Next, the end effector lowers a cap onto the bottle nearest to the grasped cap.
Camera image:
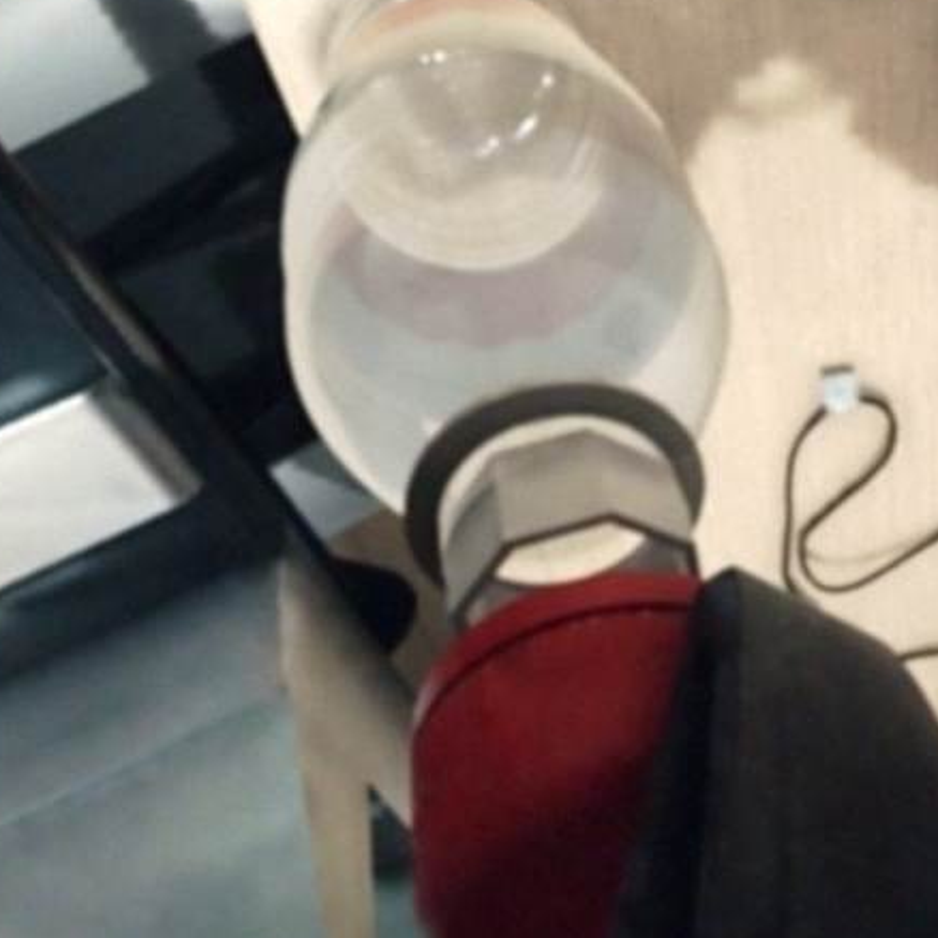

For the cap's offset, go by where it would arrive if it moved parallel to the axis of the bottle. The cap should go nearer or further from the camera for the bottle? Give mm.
Further, 3.9 mm.
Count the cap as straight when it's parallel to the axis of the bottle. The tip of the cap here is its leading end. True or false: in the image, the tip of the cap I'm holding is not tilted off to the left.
True
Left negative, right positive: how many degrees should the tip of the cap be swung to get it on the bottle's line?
-2.4°
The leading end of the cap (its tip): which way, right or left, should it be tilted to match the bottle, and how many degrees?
Left, 2.4°
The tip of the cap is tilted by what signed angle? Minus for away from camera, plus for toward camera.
-2.2°
